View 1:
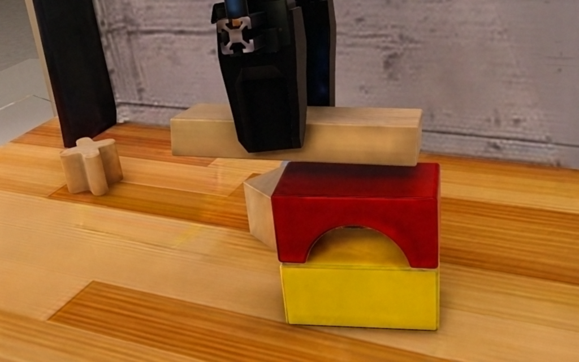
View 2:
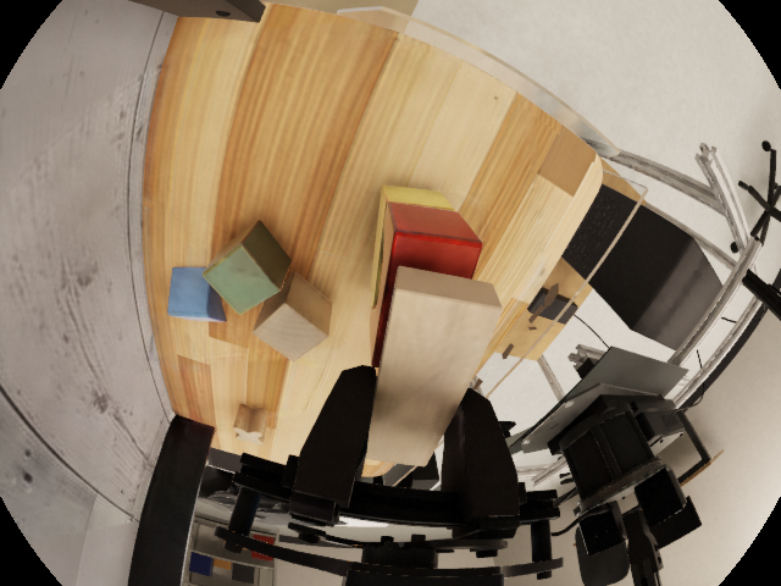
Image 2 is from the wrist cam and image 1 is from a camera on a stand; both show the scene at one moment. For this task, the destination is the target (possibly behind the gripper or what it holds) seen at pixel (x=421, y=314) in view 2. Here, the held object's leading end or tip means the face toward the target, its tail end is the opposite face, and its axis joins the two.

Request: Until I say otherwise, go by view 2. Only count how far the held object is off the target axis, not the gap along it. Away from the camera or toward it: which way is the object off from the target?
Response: away
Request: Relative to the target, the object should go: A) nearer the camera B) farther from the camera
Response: A
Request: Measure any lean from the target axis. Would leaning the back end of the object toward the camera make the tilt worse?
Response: Yes
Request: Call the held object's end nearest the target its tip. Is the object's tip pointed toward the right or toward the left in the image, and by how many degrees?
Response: Toward the right, 9°
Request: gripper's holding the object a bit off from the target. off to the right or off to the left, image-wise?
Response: to the left
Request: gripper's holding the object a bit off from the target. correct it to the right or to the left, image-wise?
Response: to the right
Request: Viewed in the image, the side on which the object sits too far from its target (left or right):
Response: Left
